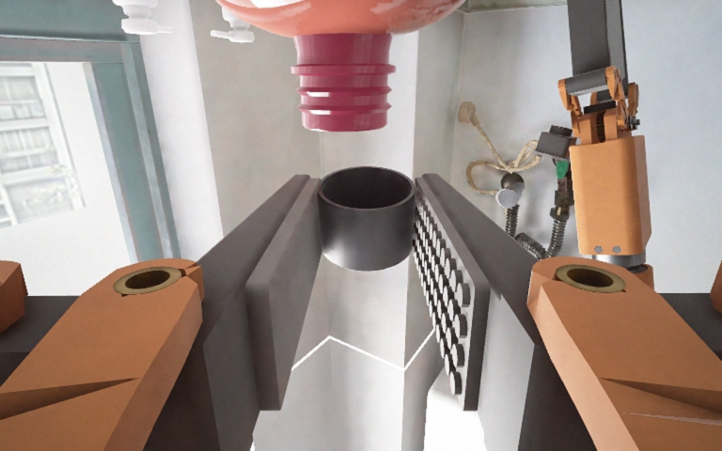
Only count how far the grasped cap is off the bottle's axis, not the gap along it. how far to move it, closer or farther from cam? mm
farther, 6.9 mm
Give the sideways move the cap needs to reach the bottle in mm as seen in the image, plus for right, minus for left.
-5.3 mm
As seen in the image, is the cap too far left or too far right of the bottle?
Too far right
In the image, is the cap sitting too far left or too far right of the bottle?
Right
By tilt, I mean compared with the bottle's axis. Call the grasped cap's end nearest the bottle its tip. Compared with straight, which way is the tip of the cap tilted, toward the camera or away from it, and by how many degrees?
Toward the camera, 10.9°
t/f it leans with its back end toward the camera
false
